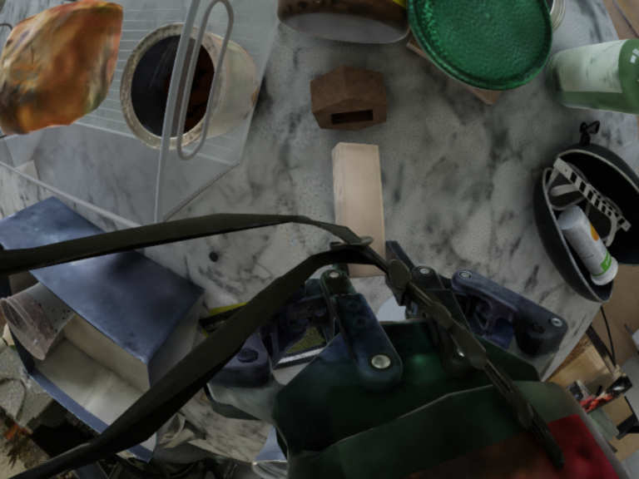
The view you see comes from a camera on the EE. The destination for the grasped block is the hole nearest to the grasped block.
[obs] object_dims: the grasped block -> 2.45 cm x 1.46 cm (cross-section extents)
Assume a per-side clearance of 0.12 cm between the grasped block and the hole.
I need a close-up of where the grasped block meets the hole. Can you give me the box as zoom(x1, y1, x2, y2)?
zoom(210, 70, 440, 300)
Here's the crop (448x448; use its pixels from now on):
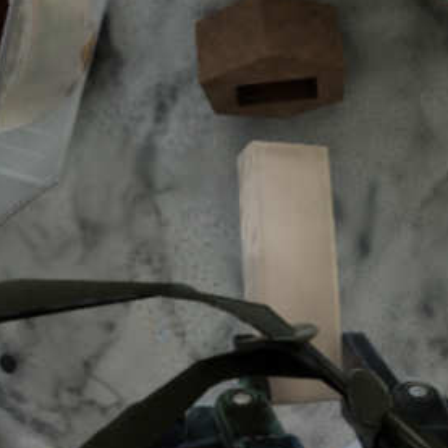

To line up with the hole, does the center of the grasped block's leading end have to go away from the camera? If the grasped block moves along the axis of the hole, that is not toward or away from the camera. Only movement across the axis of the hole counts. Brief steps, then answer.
Leading end at (281, 151), hole at (275, 92)
Gap along the axis ≈ 21.3 mm
Pushed straight in, it lands at (275, 88)
Its miss has a component of 3.8 px toward the camera
Scale that way ≈ 1.26 px/mm
Offset = 3.8 / 1.26 = 3.0 mm
Answer: Yes

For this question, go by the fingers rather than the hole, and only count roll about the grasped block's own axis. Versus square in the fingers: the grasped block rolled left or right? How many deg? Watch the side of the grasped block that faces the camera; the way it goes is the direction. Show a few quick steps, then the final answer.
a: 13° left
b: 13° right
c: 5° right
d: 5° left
Across its leading end, its midline runs from (243, 148) to (318, 154)
Square in the fingers, that would run from (241, 151) to (320, 151)
So it's rolled about 13° right
Answer: b

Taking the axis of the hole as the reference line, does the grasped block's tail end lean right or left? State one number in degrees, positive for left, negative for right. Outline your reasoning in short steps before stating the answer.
Leading end at (281, 151)
50 mm back along its center line: (292, 314)
If it were straight, that would be at (295, 314)
The difference has a component of 3.6 px left
At about 3.4 px/mm, that's 3.6 / 3.4 = 1.1 mm
Its tail end leans asin(1.1 / 50) = 1° that way, so its leading end points right
Answer: 1

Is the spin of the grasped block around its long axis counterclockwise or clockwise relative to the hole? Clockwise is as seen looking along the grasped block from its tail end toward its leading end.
Clockwise

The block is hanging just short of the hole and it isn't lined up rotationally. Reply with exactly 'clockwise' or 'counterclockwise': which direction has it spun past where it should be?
clockwise

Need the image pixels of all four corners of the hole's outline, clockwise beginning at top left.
(230, 86), (317, 77), (318, 98), (238, 106)

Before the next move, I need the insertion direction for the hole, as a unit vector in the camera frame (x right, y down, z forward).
[-0.07, -1.00, 0.02]

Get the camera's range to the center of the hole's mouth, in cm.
19.1 cm

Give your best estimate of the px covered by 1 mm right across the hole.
3.1

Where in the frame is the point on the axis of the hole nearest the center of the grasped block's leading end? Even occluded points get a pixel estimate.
(282, 154)

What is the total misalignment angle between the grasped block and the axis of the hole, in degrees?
2°
